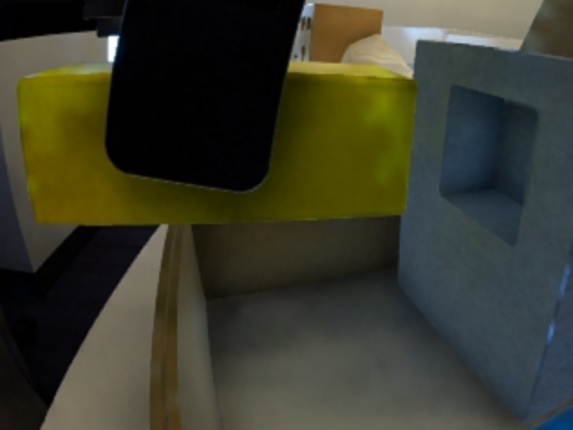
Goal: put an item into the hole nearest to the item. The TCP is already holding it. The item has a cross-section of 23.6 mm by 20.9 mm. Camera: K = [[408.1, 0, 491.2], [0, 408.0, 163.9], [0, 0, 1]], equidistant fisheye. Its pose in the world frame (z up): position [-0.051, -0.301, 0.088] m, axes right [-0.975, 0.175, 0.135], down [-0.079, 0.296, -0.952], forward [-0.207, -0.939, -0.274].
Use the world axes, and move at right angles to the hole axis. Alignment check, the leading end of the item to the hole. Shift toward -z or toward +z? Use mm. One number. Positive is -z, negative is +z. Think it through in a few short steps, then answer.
Move toward the bottom of the picture ≈ 5.4 mm, along [-0.12, 0.26, -0.96]
Move further from the camera ≈ -0.2 mm, along [0.42, -0.86, -0.28]
z: 5.4 × -0.96 + -0.2 × -0.28 = -5.1 mm
=> +5.1
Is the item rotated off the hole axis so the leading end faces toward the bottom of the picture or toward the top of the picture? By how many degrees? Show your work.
Leading end at (391, 132)
50 mm back along its center line: (102, 133)
If it were straight, that would be at (91, 146)
The difference has a component of 14.4 px toward the top of the picture
At about 6.7 px/mm, that's 14.4 / 6.7 = 2.1 mm
Its tail end leans asin(2.1 / 50) = 2° that way, so its leading end points toward the bottom of the picture
=> down, 2 degrees
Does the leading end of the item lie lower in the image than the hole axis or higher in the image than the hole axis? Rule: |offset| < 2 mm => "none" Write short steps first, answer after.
Leading end at (391, 132), hole at (480, 158)
Gap along the axis ≈ 18.2 mm
Pushed straight in, it lands at (478, 130)
Its miss has a component of 28.1 px toward the top of the picture
Scale that way ≈ 5.15 px/mm
Offset = 28.1 / 5.15 = 5.5 mm
=> higher
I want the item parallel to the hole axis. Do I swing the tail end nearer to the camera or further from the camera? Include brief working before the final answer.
If it were straight, the item would be seen about 67° from end-on
It's seen about 73° from end-on
Its tail end leans 73 - 67 = 6° further from the camera, so its leading end points nearer to the camera
=> nearer
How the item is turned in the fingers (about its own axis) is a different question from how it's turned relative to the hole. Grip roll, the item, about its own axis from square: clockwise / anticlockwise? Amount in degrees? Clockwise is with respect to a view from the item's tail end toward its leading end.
clockwise, 2 degrees
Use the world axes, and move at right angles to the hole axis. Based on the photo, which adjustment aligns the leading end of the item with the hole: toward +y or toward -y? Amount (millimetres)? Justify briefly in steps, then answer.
Move toward the bottom of the picture ≈ 5.4 mm, along [-0.12, 0.26, -0.96]
Move further from the camera ≈ -0.2 mm, along [0.42, -0.86, -0.28]
y: 5.4 × 0.26 + -0.2 × -0.86 = 1.6 mm
=> +y, 1.6 mm
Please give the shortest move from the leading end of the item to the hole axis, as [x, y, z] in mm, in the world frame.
[-0.8, 1.6, -5.2]
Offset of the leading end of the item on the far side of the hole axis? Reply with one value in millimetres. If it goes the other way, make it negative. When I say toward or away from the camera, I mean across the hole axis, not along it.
+0.2
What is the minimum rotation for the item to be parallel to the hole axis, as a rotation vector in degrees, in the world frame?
[0, 1, 7]
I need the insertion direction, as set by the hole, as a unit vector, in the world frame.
[-0.90, -0.44, 0.00]
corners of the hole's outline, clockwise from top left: (450, 83), (539, 108), (515, 249), (438, 194)
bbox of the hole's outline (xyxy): [438, 83, 539, 249]
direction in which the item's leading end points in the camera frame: [0.86, -0.01, 0.51]
